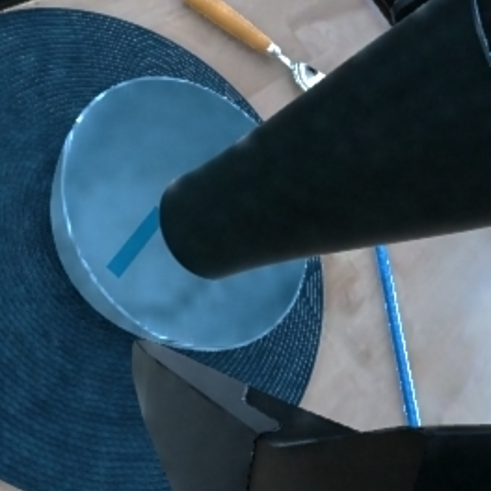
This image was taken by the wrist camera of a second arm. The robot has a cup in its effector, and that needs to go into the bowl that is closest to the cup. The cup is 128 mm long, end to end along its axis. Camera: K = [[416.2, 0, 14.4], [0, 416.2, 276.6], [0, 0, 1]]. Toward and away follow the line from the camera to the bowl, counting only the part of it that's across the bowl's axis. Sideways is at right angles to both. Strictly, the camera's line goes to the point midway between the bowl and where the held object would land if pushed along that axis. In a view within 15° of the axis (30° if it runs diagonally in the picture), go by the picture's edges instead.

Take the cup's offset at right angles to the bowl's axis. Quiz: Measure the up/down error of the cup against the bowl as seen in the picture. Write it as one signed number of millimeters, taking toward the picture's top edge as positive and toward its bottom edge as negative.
-13 mm
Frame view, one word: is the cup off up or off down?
down
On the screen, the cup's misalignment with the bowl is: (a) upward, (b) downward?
(b) downward
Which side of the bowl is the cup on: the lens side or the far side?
the lens side
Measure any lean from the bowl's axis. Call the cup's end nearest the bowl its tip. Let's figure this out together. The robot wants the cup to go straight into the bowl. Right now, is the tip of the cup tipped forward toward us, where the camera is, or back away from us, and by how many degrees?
Forward toward us, 7 degrees.
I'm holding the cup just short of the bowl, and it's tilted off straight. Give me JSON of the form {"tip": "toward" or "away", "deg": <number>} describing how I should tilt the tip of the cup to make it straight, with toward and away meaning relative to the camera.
{"tip": "away", "deg": 7}
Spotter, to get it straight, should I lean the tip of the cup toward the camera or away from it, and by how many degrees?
Away from the camera, 7°
